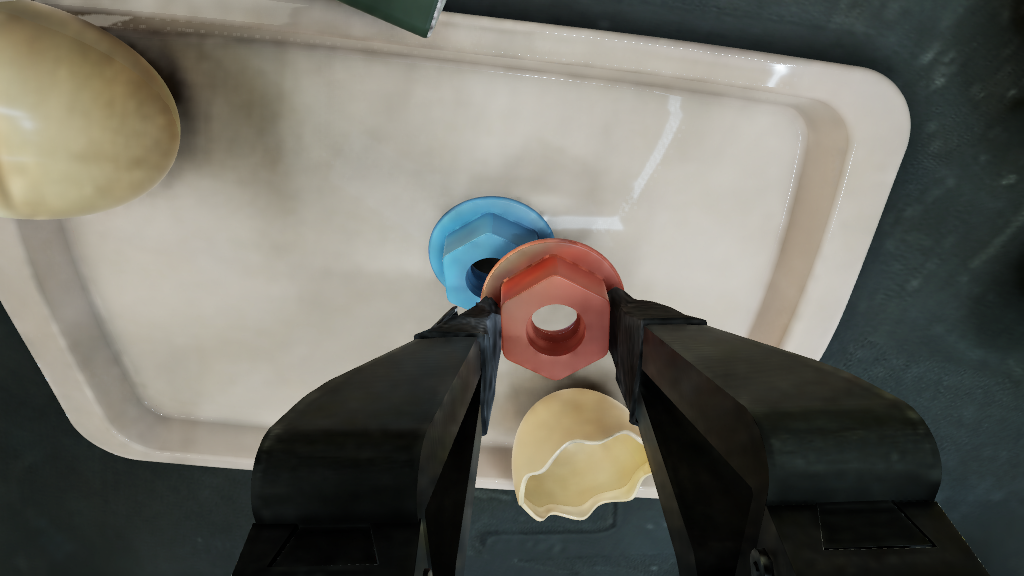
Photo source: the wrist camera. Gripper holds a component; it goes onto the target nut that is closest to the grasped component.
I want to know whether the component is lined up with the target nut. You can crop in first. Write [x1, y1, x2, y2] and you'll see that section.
[380, 80, 750, 450]
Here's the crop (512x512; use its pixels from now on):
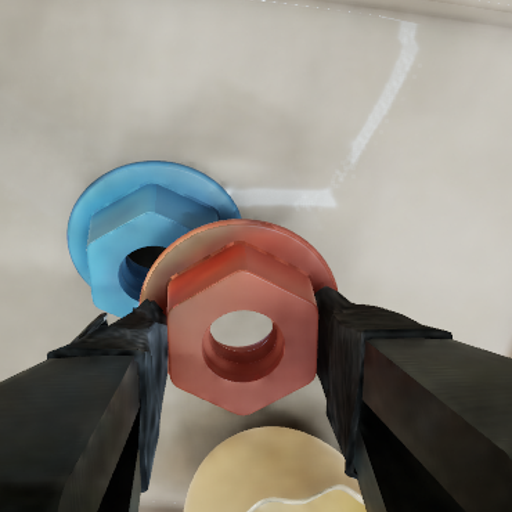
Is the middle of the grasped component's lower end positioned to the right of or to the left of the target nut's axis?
Right
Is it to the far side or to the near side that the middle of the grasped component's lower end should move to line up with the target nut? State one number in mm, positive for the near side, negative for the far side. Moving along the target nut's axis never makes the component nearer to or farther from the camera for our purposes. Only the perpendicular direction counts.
0.0
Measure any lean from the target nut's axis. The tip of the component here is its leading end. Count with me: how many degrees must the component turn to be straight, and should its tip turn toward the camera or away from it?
10.2 degrees, toward the camera.
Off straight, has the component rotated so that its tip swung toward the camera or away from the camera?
Away from the camera
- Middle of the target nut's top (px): x=154, y=276
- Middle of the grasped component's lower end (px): x=238, y=309
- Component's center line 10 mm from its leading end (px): x=241, y=337
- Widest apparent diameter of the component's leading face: 199 px
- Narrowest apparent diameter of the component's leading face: 176 px
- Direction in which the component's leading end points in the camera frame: [0.00, -0.43, 0.90]
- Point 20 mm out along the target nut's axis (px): x=150, y=346
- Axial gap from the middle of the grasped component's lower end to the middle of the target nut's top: 10.3 mm
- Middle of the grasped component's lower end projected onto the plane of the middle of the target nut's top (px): x=235, y=275
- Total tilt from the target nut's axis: 10.2 degrees
